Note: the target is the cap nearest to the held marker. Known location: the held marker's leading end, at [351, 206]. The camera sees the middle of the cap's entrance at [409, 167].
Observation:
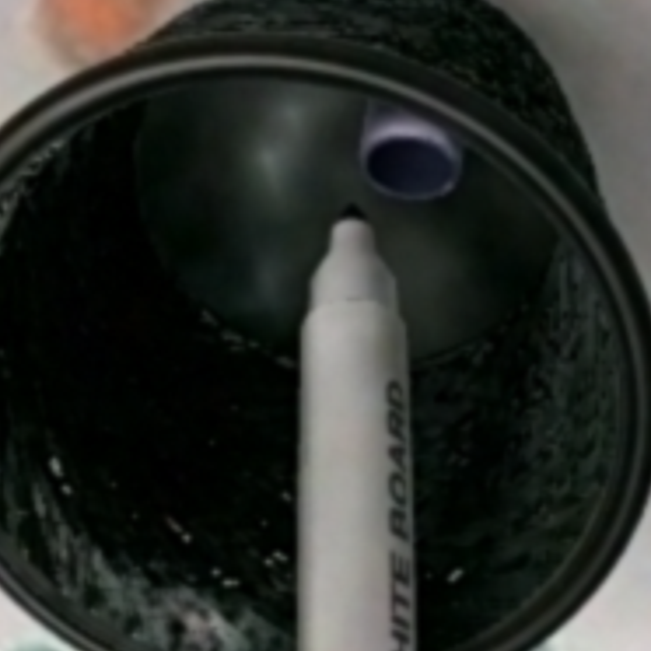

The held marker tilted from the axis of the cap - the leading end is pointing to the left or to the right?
left

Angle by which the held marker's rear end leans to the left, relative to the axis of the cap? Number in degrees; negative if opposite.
-7

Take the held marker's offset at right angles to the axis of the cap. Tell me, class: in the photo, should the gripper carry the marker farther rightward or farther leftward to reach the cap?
It should carry it farther rightward.

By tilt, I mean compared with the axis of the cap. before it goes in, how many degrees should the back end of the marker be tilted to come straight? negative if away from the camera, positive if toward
-5°

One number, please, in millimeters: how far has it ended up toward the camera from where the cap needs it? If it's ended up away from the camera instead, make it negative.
-8.1 mm

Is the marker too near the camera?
No
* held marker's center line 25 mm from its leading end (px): [353, 325]
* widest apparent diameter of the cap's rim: 88 px
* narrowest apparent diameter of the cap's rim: 55 px
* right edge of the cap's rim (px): [453, 175]
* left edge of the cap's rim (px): [365, 161]
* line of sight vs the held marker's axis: 46 deg
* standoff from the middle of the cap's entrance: 3.1 mm
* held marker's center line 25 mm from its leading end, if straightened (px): [331, 332]
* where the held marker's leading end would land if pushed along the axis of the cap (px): [354, 191]
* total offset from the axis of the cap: 11.4 mm
